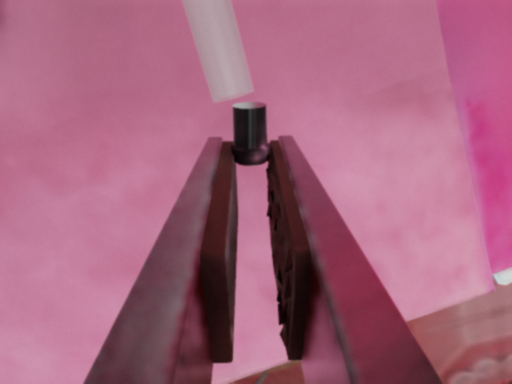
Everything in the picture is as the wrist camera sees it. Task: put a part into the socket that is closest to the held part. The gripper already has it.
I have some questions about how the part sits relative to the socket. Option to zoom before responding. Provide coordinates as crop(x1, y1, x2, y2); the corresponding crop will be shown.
crop(210, 50, 310, 150)
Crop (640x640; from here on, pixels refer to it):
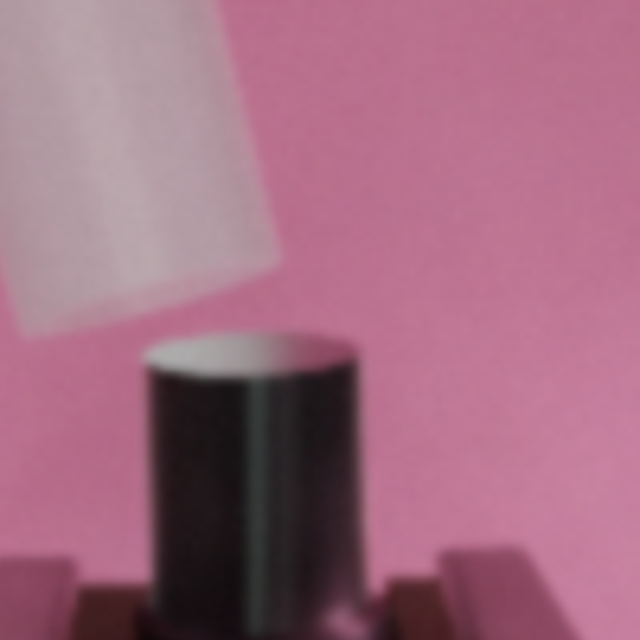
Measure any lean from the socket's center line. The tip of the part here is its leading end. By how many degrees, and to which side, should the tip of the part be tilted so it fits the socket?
13° to the left
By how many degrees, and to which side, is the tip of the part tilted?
13° to the right
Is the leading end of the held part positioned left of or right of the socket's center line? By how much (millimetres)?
Right, 2.8 mm
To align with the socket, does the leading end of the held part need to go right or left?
Left
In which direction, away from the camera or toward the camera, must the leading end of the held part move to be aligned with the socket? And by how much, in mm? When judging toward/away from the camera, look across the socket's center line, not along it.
Hard to tell from this view: probably between 4.0 mm away and 14.0 mm away. I'd look again from closer, or from another side.
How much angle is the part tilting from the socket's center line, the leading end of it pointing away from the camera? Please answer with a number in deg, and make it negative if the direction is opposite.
-4
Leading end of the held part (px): (251, 352)
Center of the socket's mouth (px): (150, 295)
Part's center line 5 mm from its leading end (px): (257, 507)
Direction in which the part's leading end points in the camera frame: [-0.03, -0.90, -0.44]
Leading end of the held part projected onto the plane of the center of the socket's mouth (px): (236, 295)
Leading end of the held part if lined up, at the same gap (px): (164, 347)
